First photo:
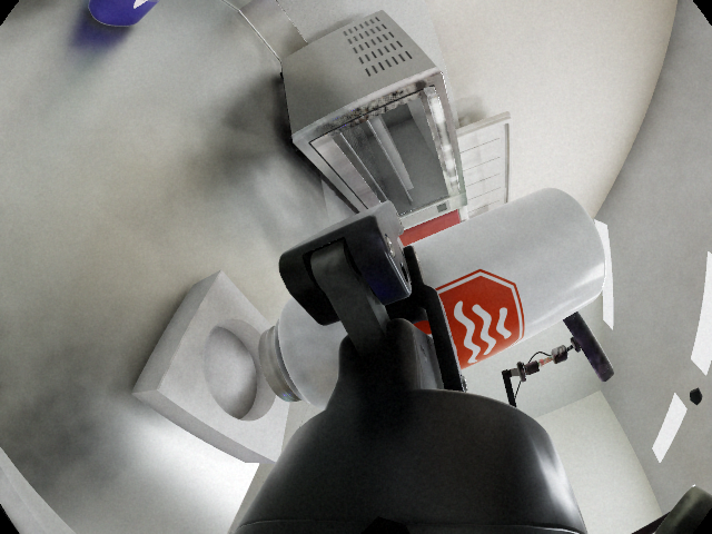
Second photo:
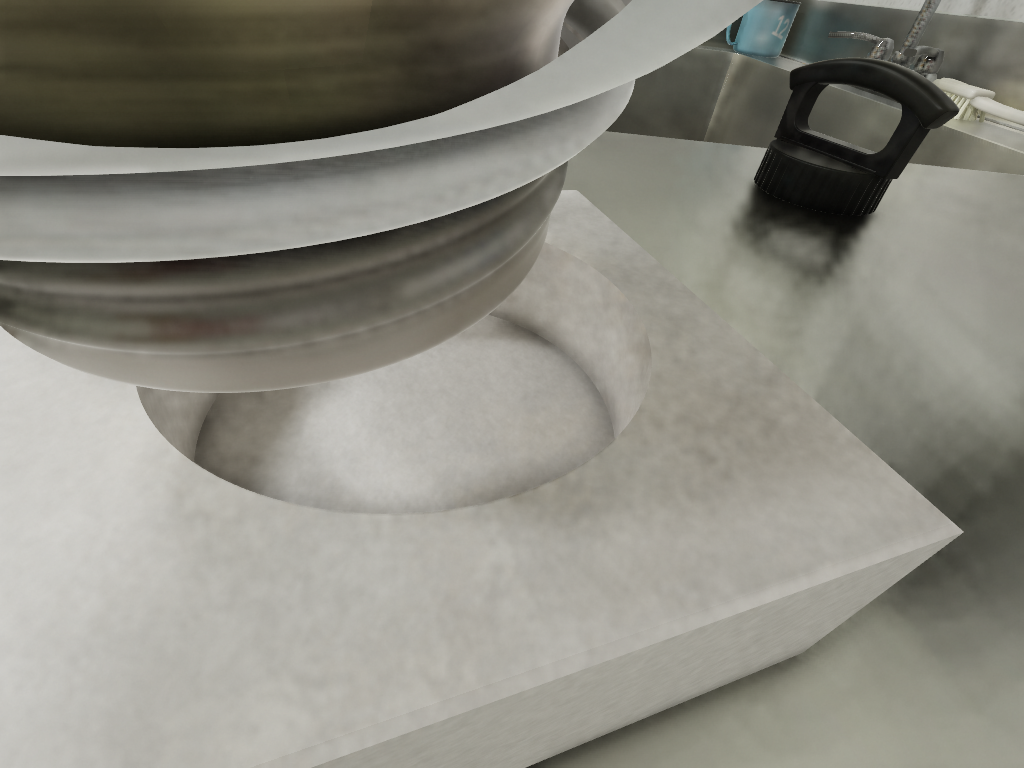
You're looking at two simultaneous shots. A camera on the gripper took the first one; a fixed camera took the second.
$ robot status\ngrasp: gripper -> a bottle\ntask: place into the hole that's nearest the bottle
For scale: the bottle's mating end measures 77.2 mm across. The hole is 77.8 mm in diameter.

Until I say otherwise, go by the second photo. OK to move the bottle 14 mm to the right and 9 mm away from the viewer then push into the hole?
Not yet. Swing the bottle's back end 4 degrees to the right and 10 degrees away from the viewer, pivoting on its leading end. Then make that move, and push it straight in.
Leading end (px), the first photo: (280, 365)
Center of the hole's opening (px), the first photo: (244, 369)
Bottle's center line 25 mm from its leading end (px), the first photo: (309, 355)
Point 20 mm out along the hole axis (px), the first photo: (263, 364)
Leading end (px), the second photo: (299, 195)
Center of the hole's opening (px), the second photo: (417, 310)
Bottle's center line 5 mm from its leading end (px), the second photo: (286, 151)
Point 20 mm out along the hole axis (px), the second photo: (413, 187)
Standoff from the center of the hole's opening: 22 mm
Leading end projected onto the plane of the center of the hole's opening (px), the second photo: (328, 351)
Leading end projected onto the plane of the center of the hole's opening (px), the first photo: (259, 370)
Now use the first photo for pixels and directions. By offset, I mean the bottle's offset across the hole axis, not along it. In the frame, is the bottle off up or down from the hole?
down
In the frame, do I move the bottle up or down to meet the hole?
up
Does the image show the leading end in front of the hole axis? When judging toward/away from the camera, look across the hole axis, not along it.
No
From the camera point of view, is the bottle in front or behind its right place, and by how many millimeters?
Behind, 16 mm
